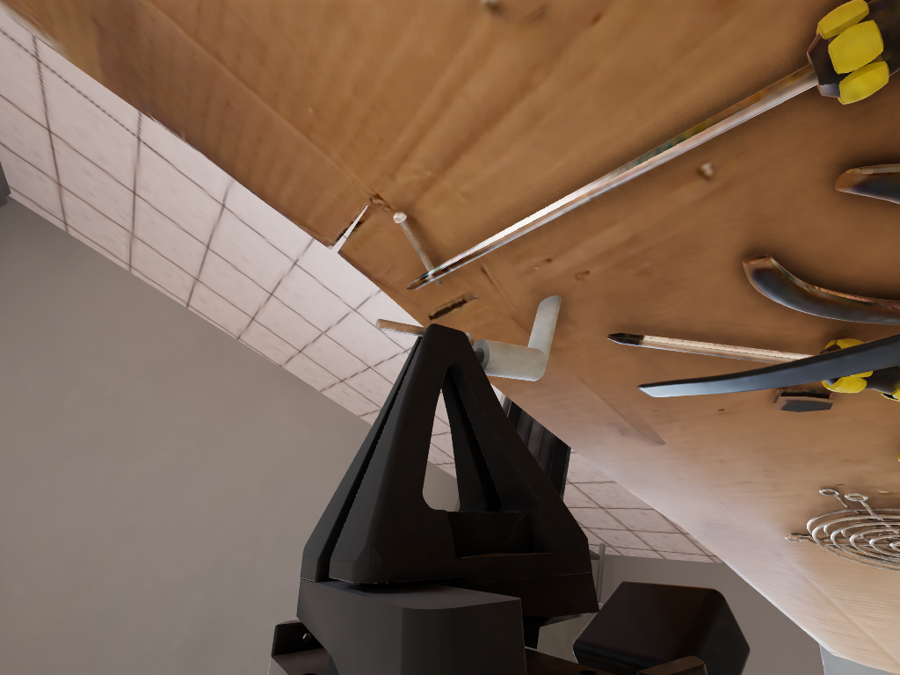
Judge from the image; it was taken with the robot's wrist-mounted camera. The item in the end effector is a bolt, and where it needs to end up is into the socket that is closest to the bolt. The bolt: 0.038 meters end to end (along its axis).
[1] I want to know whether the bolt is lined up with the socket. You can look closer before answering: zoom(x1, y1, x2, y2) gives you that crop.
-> zoom(380, 300, 510, 430)
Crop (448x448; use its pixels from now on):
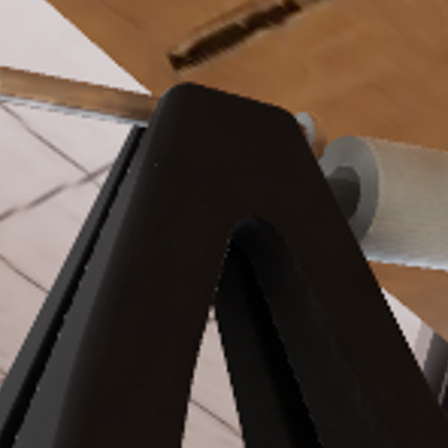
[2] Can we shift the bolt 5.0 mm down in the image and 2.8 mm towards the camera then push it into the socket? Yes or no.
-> Yes. It's already straight, so go ahead.
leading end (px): (319, 143)
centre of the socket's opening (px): (341, 194)
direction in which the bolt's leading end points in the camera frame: [0.84, 0.15, 0.52]
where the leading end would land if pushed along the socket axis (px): (334, 145)
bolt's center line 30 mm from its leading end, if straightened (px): (65, 98)
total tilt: 0.4°
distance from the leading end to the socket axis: 5.8 mm
